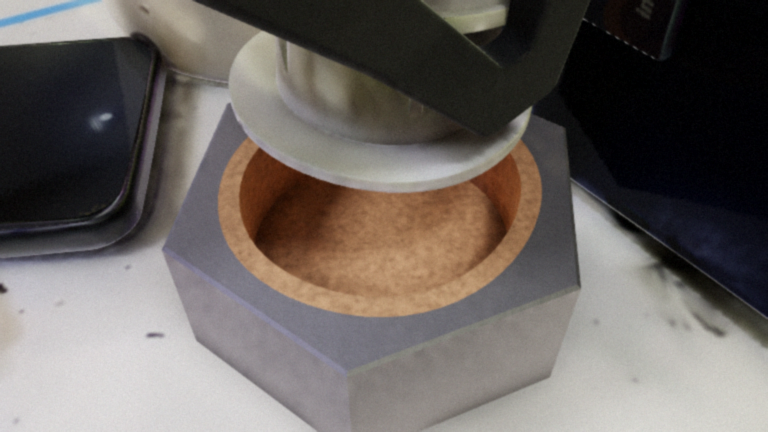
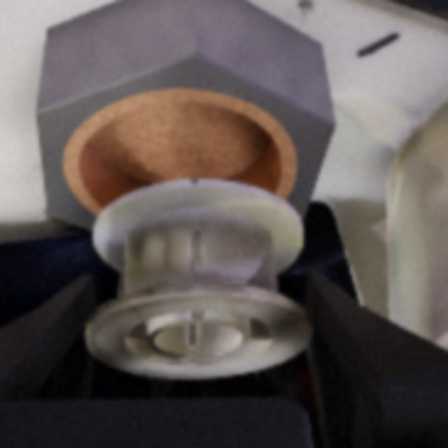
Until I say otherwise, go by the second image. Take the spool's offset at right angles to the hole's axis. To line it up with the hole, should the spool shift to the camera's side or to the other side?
the camera's side
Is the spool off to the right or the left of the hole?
It's off to the right.
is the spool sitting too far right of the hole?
yes
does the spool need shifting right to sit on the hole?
no
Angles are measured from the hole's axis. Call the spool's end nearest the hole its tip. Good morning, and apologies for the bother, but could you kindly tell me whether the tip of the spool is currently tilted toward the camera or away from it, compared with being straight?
Toward
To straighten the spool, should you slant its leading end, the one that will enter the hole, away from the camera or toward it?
away
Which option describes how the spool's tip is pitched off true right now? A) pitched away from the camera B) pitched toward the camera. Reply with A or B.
B
